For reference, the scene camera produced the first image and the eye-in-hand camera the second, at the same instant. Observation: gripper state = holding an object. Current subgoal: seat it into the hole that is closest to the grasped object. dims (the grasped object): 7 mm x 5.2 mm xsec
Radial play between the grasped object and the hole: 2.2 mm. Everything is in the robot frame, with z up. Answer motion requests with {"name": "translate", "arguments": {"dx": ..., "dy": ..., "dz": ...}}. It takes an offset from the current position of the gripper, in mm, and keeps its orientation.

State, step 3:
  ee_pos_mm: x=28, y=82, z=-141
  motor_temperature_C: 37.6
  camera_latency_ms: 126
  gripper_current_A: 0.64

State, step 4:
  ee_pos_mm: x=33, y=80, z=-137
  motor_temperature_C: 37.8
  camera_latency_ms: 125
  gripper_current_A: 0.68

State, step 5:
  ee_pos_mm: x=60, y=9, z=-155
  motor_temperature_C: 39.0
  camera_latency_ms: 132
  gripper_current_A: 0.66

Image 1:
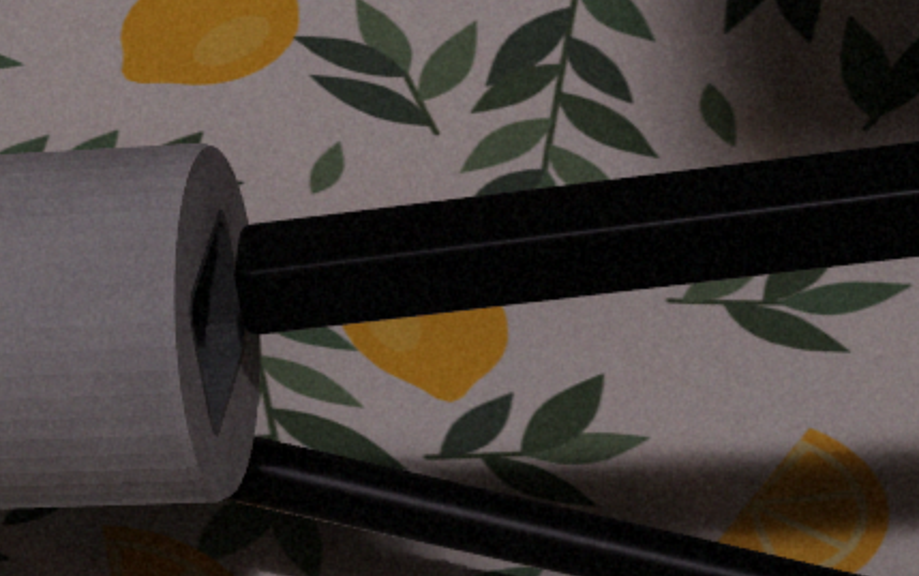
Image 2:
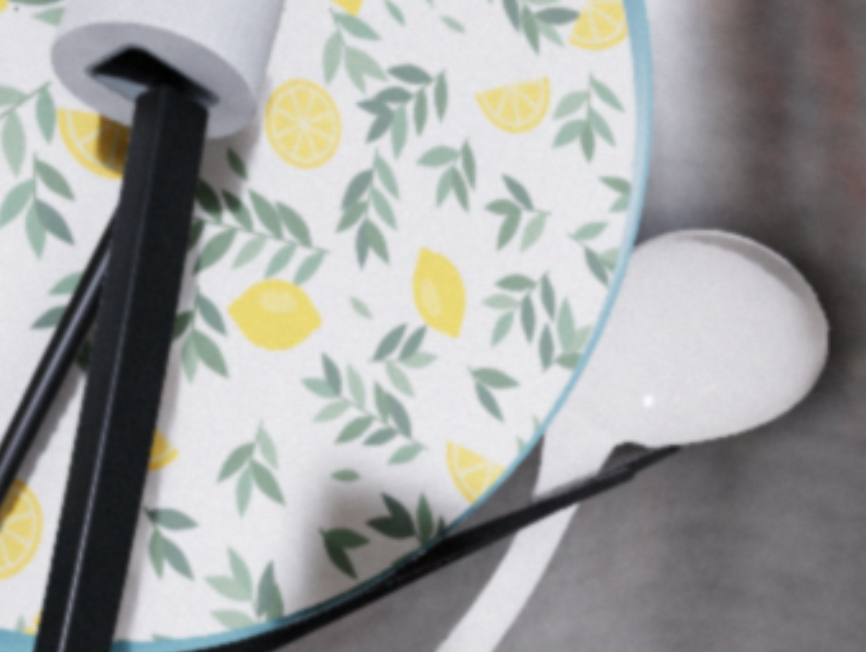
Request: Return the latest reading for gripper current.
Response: 0.66 A
